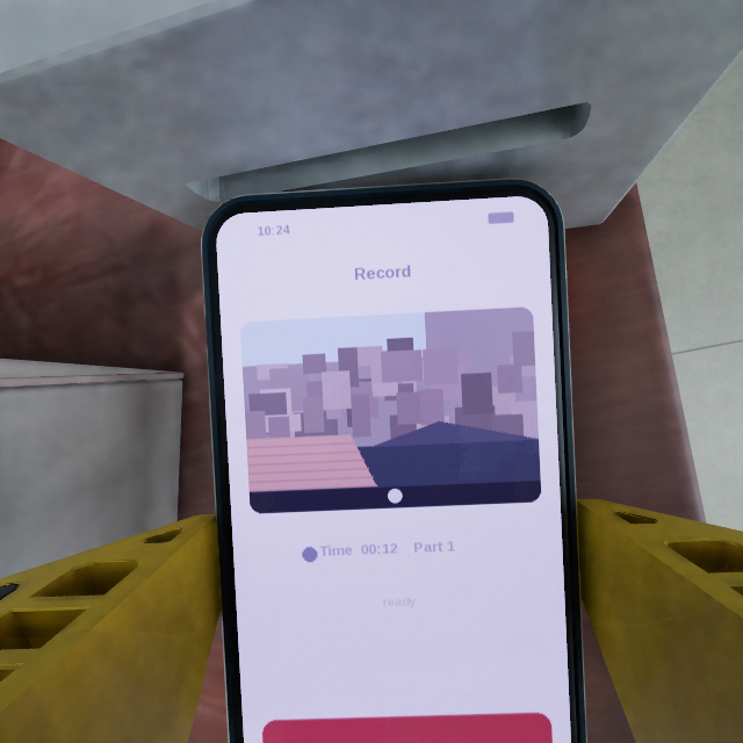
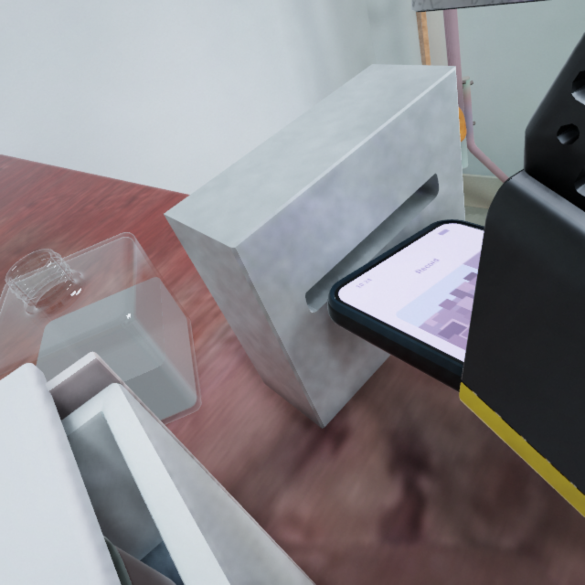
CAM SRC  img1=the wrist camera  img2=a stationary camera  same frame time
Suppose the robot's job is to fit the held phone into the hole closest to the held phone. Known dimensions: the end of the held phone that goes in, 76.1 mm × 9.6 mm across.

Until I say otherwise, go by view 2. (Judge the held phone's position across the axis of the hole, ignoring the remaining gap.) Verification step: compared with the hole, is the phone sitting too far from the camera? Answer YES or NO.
YES

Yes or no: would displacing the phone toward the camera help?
Yes

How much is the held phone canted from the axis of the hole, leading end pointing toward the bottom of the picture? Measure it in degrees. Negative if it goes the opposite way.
0

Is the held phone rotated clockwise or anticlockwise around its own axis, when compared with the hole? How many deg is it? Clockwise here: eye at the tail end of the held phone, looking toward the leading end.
14 degrees clockwise

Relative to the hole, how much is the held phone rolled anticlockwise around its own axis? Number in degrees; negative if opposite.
-14

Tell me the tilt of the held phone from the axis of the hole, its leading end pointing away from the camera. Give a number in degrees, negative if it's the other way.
0

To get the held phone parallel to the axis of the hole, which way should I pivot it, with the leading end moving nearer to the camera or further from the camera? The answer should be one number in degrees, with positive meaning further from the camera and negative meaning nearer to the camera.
0
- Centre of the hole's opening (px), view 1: (367, 161)
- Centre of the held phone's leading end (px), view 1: (378, 190)
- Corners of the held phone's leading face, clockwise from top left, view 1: (221, 190), (539, 171), (523, 191), (237, 207)
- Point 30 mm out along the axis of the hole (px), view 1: (375, 317)
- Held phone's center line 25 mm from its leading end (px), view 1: (384, 307)
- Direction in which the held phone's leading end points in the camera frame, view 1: [-0.05, -1.00, -0.01]
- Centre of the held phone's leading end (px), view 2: (385, 259)
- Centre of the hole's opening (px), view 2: (378, 239)
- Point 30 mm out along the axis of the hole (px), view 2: (450, 264)
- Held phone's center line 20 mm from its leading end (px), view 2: (430, 277)
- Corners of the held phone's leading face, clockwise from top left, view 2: (324, 286), (436, 218), (435, 238), (326, 307)
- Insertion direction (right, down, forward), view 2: [-0.66, -0.35, 0.67]
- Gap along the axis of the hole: 1.9 mm
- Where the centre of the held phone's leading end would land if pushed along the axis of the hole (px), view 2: (382, 258)
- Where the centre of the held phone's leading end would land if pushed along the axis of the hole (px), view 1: (378, 182)
